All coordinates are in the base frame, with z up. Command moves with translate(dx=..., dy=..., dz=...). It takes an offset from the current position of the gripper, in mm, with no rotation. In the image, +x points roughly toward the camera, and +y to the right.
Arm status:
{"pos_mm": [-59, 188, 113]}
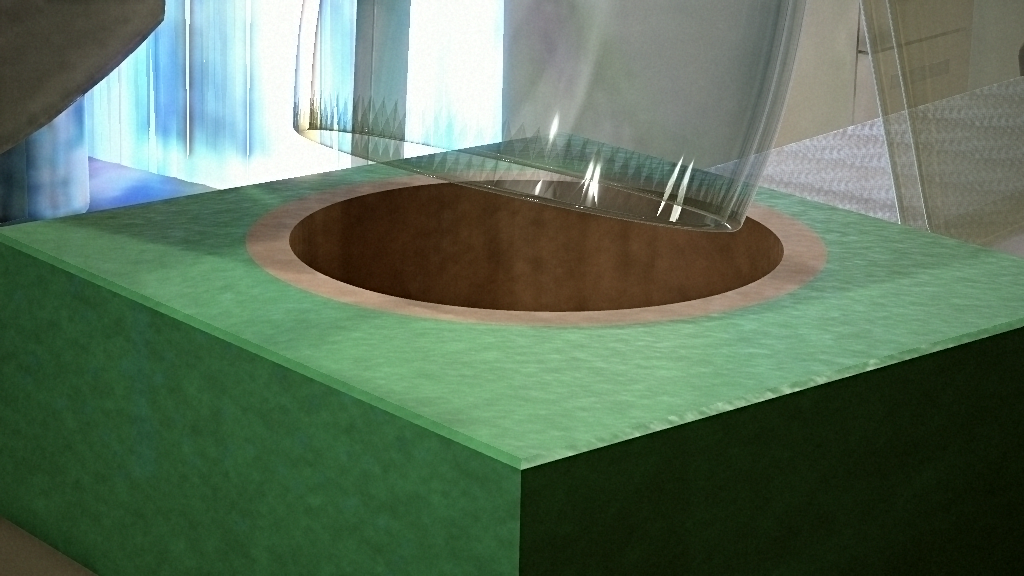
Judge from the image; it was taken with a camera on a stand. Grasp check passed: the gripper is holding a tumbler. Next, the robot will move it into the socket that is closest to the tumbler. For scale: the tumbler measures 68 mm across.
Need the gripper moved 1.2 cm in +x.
translate(dx=12, dy=0, dz=0)
